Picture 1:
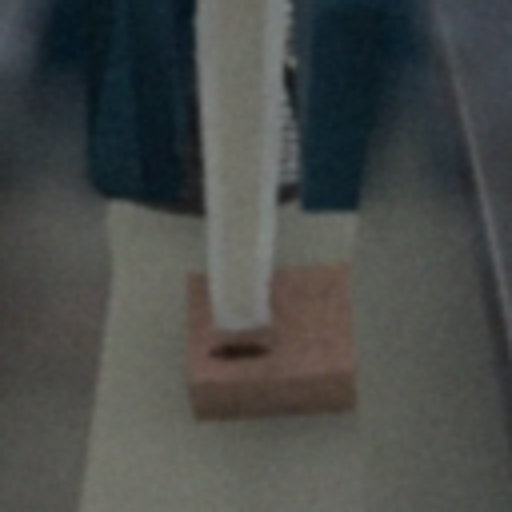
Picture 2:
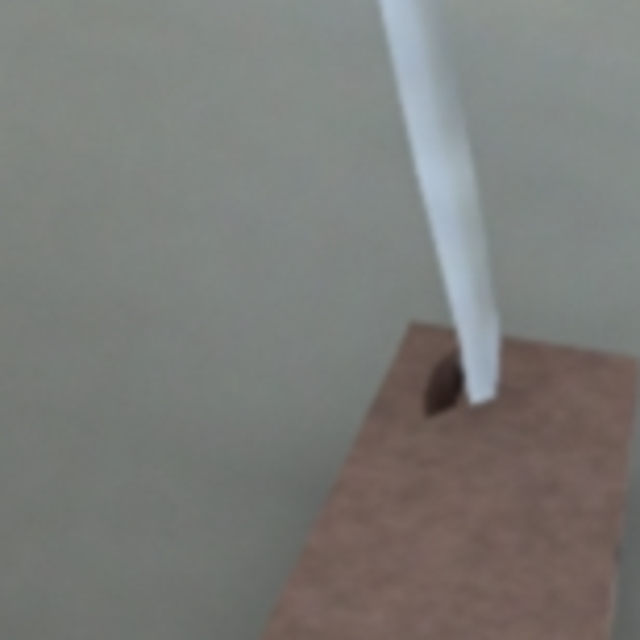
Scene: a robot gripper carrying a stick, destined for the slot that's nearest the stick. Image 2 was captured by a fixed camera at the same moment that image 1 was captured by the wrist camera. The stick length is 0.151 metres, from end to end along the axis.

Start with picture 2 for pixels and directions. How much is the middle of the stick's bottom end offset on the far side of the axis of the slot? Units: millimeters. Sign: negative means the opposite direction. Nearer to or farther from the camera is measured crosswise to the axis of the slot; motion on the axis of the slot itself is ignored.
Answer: -1.7
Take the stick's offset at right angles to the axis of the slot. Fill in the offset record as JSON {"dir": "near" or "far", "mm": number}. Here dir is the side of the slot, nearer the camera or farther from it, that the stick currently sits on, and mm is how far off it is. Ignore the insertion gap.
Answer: {"dir": "near", "mm": 1.7}
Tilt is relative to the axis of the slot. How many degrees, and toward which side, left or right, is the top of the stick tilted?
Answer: 10.3 degrees, left
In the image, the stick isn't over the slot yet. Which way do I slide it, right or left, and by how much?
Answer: Left, 4.3 mm
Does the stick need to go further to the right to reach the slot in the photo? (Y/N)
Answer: N
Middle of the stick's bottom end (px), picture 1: [241, 325]
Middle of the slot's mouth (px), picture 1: [238, 351]
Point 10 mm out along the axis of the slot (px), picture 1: [235, 325]
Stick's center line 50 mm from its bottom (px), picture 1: [243, 202]
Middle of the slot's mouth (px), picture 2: [446, 382]
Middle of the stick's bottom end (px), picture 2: [488, 375]
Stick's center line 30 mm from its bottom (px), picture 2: [421, 58]
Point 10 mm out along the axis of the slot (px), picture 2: [444, 300]
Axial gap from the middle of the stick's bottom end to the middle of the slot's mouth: 2.4 mm
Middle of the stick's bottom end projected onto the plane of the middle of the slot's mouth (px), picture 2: [488, 394]
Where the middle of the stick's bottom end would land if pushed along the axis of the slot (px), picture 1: [241, 331]
